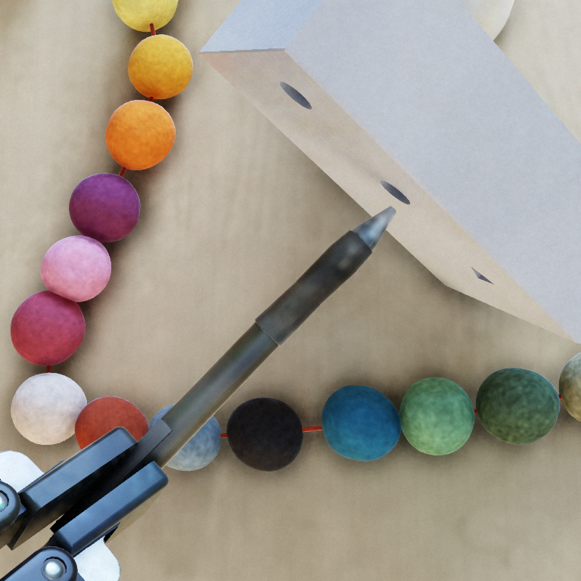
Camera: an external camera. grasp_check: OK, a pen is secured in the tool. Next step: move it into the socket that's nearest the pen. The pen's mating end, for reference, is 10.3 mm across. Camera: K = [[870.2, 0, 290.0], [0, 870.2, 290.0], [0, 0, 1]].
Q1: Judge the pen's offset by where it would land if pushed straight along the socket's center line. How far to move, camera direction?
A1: 9.7 mm away from the camera.
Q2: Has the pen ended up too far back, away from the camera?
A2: No
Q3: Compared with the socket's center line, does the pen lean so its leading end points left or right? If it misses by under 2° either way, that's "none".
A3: right
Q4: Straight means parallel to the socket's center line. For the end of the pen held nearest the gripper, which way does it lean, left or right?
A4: left
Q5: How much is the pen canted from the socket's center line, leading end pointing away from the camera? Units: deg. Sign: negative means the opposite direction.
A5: -1
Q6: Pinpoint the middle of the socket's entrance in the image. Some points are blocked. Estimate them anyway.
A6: [395, 192]
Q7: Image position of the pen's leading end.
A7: [393, 208]
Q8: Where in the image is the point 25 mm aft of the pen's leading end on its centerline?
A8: [331, 271]
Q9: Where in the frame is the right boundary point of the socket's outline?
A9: [410, 204]
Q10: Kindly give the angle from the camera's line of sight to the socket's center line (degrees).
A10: 78
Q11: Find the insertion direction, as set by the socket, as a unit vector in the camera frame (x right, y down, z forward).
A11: [0.62, -0.78, 0.05]
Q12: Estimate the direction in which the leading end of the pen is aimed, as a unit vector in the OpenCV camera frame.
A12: [0.70, -0.71, 0.03]
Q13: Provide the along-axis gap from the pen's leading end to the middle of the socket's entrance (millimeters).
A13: 5.9
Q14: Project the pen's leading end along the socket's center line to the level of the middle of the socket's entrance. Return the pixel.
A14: [406, 192]
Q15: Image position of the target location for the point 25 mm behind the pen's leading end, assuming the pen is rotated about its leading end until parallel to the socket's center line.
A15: [338, 277]
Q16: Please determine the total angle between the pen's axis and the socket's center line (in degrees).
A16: 6
